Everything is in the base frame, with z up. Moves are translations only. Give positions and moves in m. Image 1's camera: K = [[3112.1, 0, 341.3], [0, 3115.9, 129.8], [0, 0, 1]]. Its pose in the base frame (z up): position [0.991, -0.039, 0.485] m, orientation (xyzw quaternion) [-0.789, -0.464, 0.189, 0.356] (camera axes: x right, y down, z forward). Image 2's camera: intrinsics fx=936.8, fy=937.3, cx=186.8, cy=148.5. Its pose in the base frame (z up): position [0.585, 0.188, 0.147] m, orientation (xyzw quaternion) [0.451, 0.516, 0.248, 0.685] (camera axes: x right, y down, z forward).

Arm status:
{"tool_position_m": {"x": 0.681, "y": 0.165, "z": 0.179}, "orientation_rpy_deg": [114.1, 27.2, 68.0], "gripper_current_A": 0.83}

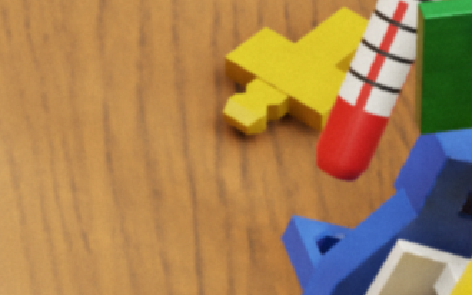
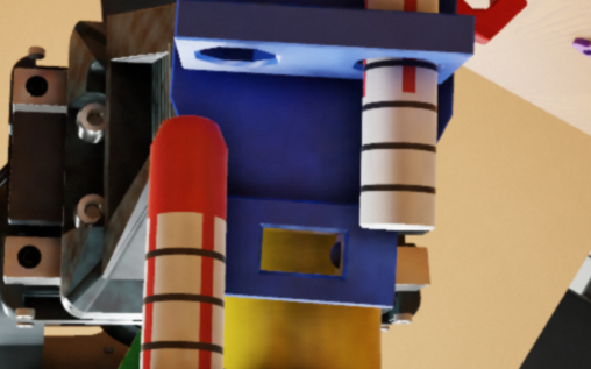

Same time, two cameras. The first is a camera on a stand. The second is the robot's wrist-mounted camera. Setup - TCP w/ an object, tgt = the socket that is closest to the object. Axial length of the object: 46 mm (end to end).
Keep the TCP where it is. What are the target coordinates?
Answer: {"x": 0.681, "y": 0.165, "z": 0.179}
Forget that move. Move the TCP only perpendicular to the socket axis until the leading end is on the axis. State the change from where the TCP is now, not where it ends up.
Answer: {"x": 0.008, "y": 0.003, "z": -0.001}
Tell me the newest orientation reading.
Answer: [114.1, 27.2, 68.0]
